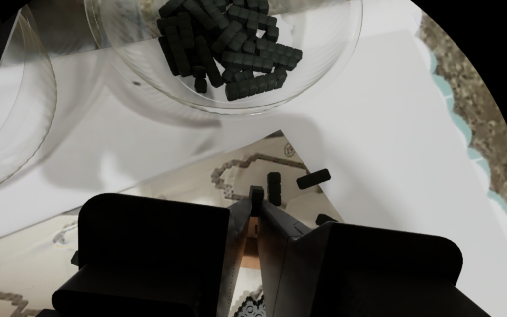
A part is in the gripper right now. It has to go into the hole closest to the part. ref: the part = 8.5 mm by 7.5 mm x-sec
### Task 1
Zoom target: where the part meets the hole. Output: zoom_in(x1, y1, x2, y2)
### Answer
zoom_in(200, 170, 300, 270)
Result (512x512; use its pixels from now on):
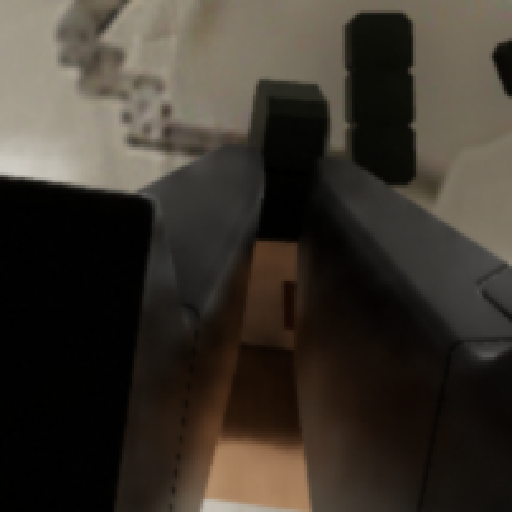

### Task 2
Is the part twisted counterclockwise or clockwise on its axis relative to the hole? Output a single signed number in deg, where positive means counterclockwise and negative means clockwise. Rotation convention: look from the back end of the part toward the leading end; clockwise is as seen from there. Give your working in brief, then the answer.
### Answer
Across its leading end, its midline runs from (242, 226) to (307, 231)
Matched to the hole, that would run from (242, 224) to (307, 233)
So it's rolled about 9° counterclockwise
Final answer: 9

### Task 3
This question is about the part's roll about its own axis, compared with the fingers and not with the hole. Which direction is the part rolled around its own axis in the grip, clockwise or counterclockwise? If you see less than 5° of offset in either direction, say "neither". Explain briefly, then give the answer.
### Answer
Across its leading end, its midline runs from (242, 226) to (307, 231)
Square in the fingers, that would run from (242, 224) to (307, 233)
So it's rolled about 8° counterclockwise
Final answer: Counterclockwise

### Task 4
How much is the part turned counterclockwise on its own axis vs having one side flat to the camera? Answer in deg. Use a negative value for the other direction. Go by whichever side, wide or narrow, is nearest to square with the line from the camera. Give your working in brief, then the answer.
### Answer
Across its leading end, its midline runs from (242, 226) to (307, 231)
Square to the camera, that would run from (242, 223) to (307, 234)
So it's rolled about 13° counterclockwise
Final answer: 13

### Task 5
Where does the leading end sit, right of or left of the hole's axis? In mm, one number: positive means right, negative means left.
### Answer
-6.8

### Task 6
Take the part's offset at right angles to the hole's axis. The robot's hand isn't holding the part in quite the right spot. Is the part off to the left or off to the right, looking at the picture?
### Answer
It's off to the left.

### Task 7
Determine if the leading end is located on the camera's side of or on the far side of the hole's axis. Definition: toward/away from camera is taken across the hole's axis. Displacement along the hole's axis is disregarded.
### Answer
Far side

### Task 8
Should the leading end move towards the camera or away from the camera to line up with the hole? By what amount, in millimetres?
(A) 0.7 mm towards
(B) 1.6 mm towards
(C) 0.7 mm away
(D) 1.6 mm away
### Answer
B

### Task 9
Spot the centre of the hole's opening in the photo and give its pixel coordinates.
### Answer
(325, 309)

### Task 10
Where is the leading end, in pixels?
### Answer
(275, 228)

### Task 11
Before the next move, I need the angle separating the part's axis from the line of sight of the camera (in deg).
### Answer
65

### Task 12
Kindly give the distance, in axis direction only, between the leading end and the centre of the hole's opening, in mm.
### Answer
7.2

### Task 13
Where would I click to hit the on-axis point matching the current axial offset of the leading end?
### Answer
(336, 247)

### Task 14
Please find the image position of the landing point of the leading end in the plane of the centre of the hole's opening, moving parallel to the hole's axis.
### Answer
(265, 290)
